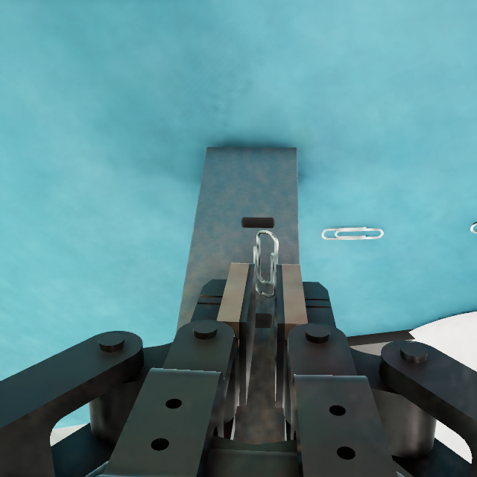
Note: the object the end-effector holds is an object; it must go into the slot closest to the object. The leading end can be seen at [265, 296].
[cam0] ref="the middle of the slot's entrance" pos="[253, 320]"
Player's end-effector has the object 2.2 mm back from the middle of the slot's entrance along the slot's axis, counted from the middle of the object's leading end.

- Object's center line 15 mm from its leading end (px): [265, 263]
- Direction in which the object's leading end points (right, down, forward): [0.03, 0.70, 0.72]
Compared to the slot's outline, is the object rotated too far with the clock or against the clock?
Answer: with
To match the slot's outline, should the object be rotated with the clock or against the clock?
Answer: against
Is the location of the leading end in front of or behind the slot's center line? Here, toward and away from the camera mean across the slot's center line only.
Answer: Behind
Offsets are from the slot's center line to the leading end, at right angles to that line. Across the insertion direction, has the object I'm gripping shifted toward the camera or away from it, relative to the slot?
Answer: It has shifted away from the camera.
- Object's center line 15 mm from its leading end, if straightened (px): [265, 263]
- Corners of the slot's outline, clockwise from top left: [234, 312], [272, 313], [272, 328], [232, 327]
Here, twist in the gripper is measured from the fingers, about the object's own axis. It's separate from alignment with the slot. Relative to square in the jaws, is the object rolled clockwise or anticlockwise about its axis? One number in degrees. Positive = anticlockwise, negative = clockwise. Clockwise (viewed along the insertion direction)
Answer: -24
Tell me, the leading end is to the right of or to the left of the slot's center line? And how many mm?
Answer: 4 mm right
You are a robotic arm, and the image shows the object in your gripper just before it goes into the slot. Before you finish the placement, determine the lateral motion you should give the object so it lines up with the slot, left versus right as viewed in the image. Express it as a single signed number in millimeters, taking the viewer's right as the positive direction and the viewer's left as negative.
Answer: -4 mm
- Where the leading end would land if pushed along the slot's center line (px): [265, 300]
